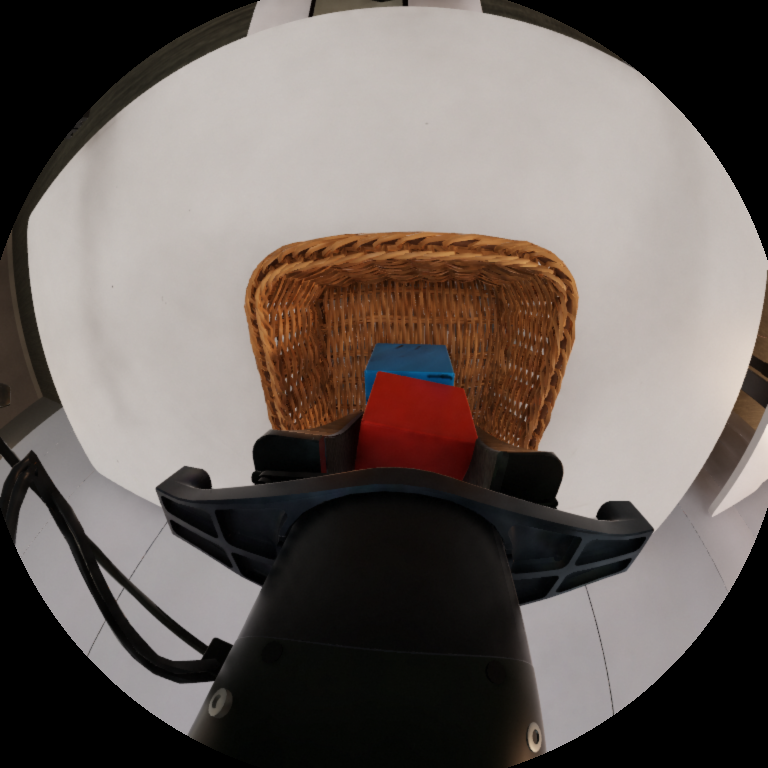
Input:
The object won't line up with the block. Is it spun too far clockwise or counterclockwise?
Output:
It's spun 11° too far clockwise.
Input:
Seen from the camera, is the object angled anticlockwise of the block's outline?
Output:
No
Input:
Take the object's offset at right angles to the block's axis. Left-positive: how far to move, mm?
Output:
2 mm
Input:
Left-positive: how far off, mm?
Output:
-2 mm
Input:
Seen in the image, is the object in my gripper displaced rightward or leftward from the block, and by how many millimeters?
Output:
Rightward, 2 mm
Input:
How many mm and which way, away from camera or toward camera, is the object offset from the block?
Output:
2 mm away from the camera.
